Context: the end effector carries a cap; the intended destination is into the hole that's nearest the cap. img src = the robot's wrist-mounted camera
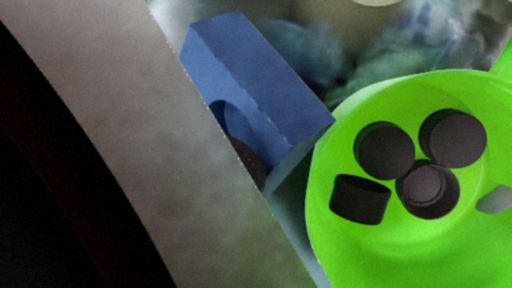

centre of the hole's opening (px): (230, 135)
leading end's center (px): (232, 167)
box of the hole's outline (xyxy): [205, 99, 257, 170]
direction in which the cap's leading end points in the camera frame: [0.50, -0.50, 0.71]
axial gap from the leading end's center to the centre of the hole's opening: 8.7 mm
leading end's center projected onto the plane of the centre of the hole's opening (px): (247, 159)
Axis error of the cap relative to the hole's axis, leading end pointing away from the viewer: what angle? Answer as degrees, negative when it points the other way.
10
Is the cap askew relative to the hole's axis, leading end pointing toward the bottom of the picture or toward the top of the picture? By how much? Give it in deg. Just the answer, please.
up, 11 degrees
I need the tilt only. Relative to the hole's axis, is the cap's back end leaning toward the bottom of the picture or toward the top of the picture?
down
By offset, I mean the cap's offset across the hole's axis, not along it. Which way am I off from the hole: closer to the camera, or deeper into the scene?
Closer to the camera.
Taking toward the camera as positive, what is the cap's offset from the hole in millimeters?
2.7 mm
